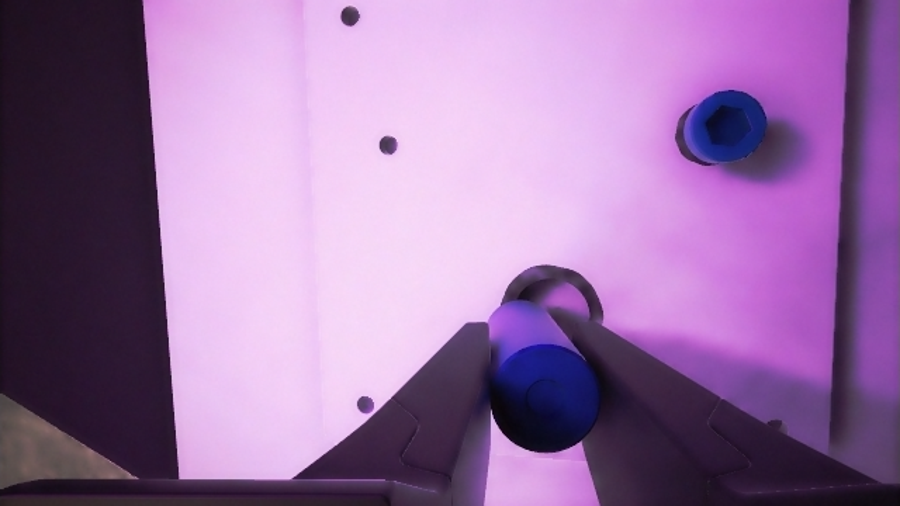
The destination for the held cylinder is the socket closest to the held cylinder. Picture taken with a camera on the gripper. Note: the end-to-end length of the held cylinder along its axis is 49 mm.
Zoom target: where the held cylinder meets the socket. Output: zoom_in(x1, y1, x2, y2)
zoom_in(370, 216, 660, 506)
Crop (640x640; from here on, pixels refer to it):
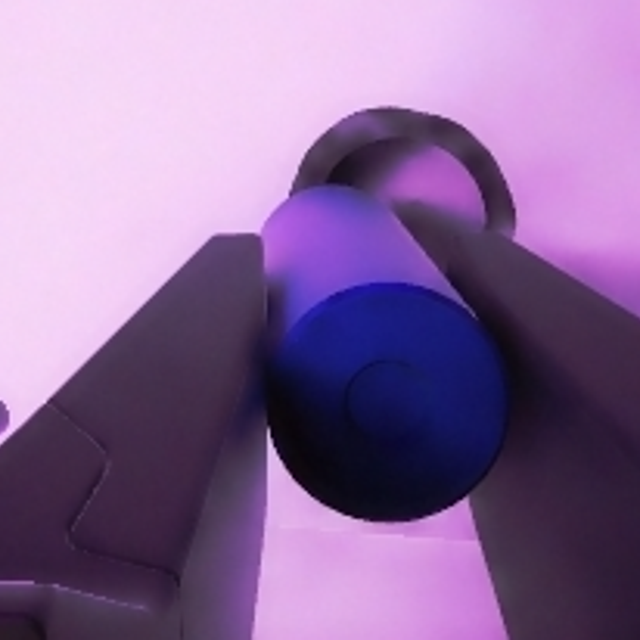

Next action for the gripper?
Swing the held cylinder's tail end 10 degrees to the left and 4 degrees toward the bottom of the picture, pivoting on its leading end. Shift the held cylinder 6.5 mm to the right and 4.2 mm toward the top of the picture. Then slide it straight in.
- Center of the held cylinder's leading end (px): (331, 262)
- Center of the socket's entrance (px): (399, 220)
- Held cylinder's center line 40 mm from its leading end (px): (374, 367)
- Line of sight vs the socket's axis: 13 degrees
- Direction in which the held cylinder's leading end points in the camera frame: [0.04, -0.05, 1.00]

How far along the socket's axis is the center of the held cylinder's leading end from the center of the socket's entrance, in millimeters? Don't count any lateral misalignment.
Can't tell exactly when looking along the axis: probably 0 to 7 mm. A look from the side would settle it.
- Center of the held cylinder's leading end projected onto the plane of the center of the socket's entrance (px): (333, 257)
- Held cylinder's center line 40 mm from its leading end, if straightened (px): (269, 399)
